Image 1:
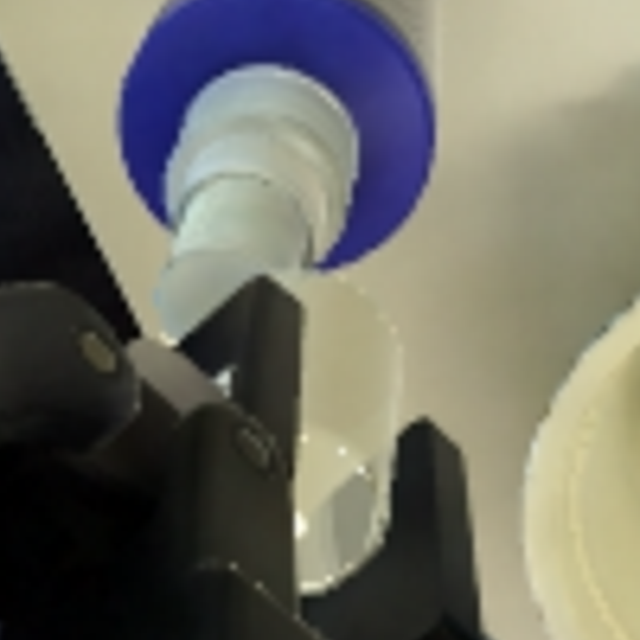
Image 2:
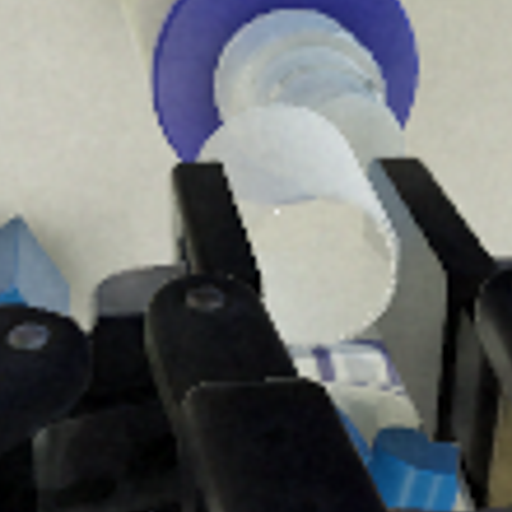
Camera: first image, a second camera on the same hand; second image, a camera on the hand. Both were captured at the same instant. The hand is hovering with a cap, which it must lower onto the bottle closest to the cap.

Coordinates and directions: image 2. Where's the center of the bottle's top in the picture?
(347, 151)

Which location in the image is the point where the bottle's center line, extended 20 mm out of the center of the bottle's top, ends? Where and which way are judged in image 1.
(194, 401)

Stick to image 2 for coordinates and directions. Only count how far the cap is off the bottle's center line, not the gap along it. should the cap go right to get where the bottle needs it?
yes

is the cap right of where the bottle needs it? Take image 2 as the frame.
no

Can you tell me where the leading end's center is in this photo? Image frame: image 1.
(304, 358)

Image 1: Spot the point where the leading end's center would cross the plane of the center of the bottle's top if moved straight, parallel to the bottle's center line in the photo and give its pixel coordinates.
(306, 349)

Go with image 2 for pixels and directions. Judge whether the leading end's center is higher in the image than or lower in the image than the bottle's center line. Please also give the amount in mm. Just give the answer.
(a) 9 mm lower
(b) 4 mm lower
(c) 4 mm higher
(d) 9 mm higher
b

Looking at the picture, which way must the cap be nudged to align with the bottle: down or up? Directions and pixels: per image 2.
Up

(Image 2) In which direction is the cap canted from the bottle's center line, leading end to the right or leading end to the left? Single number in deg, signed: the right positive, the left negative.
-0.7

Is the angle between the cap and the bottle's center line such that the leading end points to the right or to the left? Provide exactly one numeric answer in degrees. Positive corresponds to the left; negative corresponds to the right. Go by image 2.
0.7

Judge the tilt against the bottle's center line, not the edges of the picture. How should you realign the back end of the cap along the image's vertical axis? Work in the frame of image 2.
Tilt it up

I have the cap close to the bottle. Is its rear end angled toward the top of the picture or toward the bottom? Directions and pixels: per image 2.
Bottom

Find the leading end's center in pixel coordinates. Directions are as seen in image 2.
(273, 183)

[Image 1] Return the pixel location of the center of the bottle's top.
(221, 308)

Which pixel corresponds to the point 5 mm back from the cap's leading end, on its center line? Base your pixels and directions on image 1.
(302, 379)

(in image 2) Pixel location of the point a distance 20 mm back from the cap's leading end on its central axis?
(299, 236)

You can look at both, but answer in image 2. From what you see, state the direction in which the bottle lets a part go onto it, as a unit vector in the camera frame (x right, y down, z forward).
[0.00, -0.28, 0.96]

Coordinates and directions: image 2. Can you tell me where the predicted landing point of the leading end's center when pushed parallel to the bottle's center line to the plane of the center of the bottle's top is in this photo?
(271, 179)
